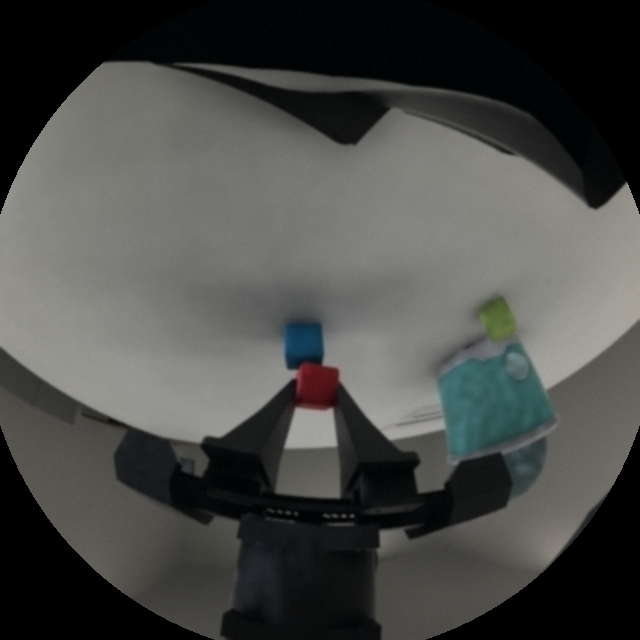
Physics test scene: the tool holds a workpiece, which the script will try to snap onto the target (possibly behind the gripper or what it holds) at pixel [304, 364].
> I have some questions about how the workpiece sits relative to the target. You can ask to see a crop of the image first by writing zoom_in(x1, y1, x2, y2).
zoom_in(270, 320, 370, 420)
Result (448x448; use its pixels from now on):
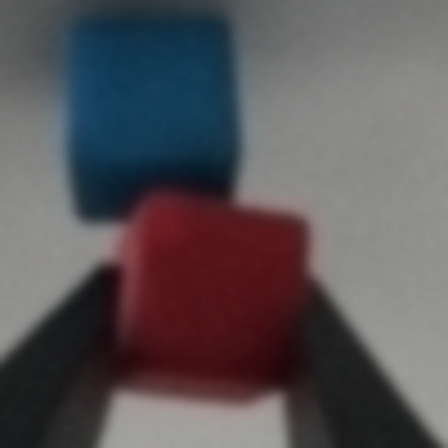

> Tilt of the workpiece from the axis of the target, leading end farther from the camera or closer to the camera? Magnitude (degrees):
closer, 5°
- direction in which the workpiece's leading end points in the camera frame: [0.07, -0.86, 0.50]

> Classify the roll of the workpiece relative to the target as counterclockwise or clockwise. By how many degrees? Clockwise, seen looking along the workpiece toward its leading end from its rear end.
clockwise, 13°

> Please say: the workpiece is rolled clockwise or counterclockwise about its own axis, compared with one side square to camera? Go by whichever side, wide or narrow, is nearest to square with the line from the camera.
clockwise
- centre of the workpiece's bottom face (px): [210, 223]

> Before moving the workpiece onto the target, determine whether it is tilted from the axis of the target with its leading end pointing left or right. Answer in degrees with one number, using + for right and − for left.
7

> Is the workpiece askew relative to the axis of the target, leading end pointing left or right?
right

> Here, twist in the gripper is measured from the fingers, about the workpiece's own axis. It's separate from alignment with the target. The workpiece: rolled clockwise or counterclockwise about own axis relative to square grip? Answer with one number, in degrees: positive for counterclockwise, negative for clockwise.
-15
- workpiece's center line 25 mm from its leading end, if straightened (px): [220, 381]
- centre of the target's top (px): [154, 197]

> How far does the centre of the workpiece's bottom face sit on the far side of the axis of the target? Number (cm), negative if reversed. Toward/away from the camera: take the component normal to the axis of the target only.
0.03
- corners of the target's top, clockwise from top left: [66, 162], [242, 159], [230, 226], [77, 229]
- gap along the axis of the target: 0.48 cm
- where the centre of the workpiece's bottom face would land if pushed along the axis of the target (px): [208, 195]
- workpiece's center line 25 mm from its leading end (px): [197, 384]
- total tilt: 9°
